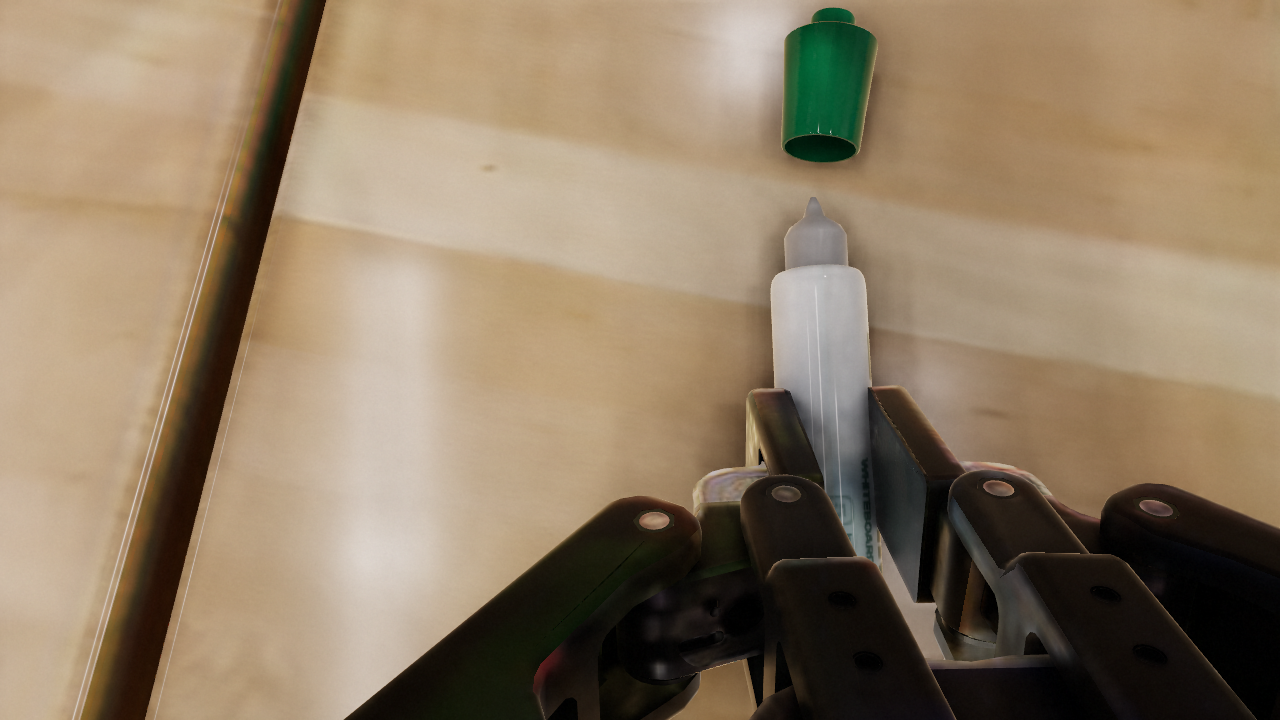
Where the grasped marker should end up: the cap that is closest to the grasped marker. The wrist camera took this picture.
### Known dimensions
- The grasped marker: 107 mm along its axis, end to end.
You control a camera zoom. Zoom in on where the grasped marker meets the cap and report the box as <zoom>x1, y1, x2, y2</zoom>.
<zoom>550, 0, 990, 440</zoom>
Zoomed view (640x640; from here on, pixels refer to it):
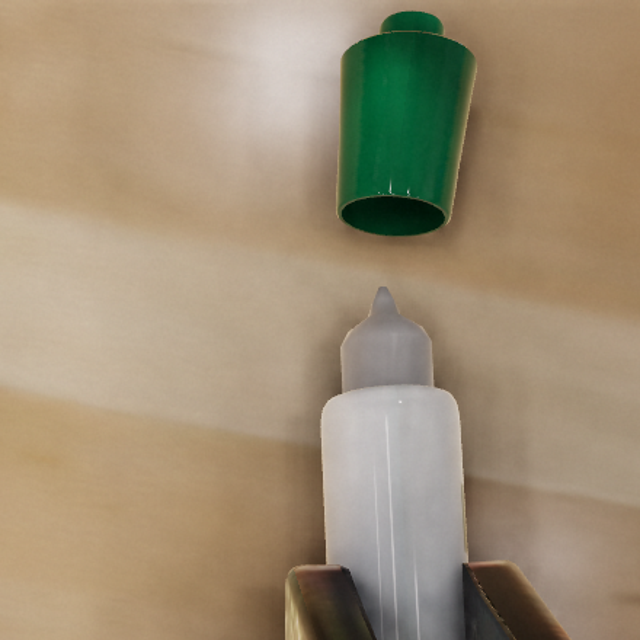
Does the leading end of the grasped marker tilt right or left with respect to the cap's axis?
left
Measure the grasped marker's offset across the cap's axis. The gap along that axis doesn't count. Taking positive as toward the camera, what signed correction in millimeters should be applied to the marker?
-1.7 mm
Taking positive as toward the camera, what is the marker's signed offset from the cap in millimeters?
+1.7 mm
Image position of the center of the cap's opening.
(392, 216)
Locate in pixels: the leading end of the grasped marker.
(382, 287)
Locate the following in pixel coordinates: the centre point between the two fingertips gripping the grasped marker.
(395, 632)
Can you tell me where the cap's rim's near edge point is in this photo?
(394, 196)
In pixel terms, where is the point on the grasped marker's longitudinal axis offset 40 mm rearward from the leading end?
(397, 591)
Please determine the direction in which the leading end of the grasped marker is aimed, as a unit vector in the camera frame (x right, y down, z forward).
[-0.02, -0.99, 0.15]
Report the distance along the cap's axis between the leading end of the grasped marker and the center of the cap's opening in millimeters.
10.5 mm
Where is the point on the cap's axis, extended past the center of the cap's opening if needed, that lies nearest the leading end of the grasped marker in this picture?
(384, 292)
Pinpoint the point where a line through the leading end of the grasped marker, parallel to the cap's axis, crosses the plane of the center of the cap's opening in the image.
(390, 211)
